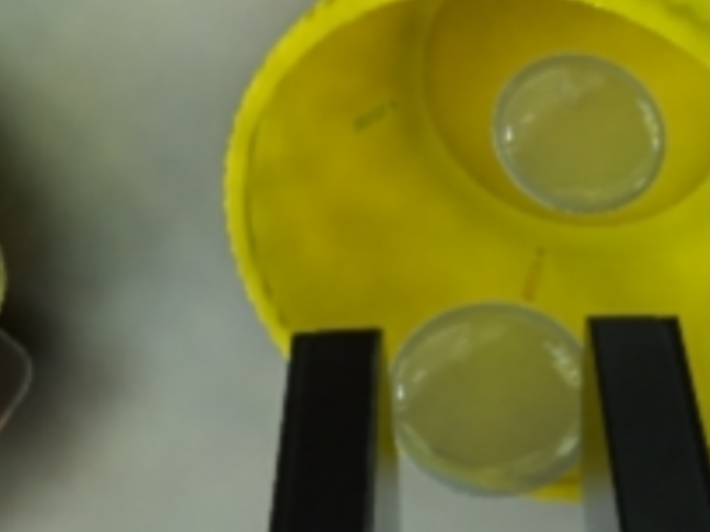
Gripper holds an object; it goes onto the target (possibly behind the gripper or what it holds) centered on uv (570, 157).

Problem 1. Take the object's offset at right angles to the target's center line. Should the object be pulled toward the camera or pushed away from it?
pulled
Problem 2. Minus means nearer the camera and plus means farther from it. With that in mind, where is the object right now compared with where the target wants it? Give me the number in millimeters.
+3.7 mm
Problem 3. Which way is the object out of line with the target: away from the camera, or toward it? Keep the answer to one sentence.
It is out of line away from the camera.
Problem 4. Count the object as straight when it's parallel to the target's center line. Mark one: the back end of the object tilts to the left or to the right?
right
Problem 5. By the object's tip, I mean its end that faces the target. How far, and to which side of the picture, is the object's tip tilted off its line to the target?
15° to the left
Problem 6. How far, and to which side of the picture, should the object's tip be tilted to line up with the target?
15° to the right
